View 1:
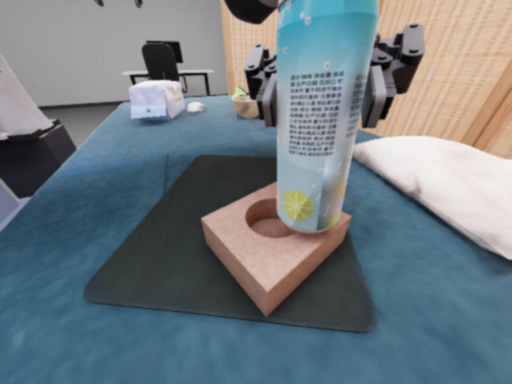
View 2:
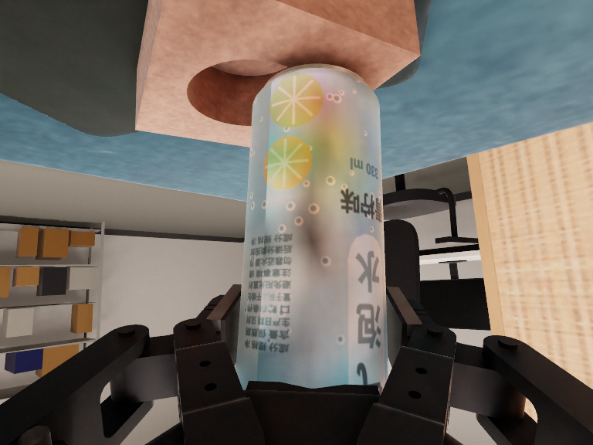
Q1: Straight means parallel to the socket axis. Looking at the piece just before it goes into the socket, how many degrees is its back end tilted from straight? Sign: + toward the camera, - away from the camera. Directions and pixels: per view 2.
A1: +4°
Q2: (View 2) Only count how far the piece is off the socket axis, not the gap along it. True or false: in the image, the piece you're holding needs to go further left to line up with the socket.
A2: True
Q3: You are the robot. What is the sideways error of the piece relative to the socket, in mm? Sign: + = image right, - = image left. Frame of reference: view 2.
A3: +29.4 mm
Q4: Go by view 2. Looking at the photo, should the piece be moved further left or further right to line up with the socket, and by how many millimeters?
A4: Further left, 29.4 mm
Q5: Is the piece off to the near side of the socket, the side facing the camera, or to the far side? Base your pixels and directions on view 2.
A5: near
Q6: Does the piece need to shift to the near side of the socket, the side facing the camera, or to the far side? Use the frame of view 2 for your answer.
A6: far
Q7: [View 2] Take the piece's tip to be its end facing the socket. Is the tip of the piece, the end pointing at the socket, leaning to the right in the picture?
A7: Yes
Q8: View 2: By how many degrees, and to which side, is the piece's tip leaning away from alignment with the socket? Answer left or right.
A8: 5 degrees, right
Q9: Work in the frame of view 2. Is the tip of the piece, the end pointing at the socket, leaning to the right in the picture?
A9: Yes
